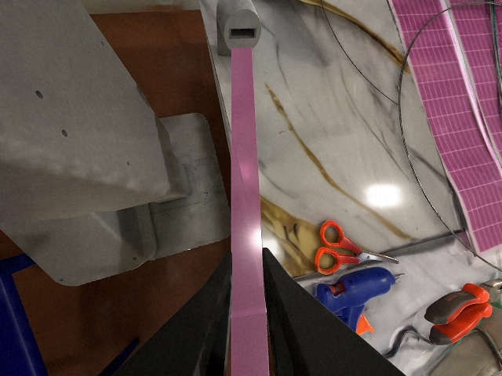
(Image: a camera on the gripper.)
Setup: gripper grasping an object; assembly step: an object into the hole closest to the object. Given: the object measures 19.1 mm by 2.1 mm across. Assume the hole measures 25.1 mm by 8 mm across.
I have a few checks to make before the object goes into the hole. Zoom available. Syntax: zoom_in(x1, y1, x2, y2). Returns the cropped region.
zoom_in(160, 0, 290, 130)
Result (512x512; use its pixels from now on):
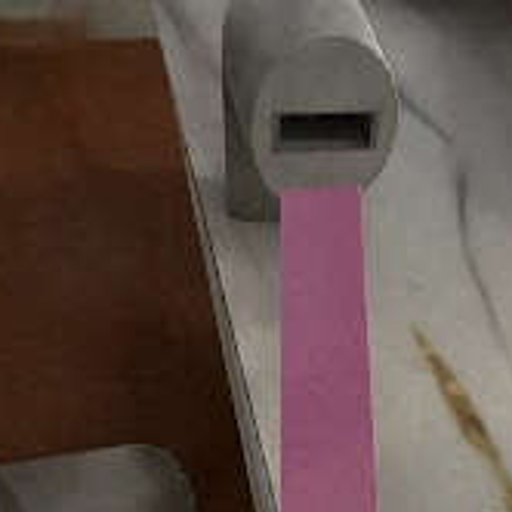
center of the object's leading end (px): (320, 190)
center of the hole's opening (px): (325, 132)
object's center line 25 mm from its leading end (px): (322, 264)
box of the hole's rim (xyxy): [278, 112, 372, 150]
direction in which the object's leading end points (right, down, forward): [-0.04, -0.94, 0.34]
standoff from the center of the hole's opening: 31.7 mm
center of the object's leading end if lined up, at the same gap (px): (357, 213)
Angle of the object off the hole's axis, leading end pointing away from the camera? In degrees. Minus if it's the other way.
6
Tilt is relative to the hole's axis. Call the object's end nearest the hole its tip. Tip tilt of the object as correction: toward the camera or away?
As correction, the tip should be tilted 6° toward the camera.
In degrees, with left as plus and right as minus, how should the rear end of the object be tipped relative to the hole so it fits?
-12°
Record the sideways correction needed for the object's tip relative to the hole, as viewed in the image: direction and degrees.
Left, 12°
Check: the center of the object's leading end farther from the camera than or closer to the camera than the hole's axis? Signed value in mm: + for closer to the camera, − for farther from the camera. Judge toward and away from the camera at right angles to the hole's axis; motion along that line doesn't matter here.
9.6
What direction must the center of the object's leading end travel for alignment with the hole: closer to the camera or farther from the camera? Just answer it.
farther
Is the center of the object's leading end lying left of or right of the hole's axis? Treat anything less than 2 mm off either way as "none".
left
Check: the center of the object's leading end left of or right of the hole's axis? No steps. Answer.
left
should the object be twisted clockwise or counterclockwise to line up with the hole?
clockwise
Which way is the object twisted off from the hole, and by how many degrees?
Counterclockwise, 8°
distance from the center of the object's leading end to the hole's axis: 11.5 mm
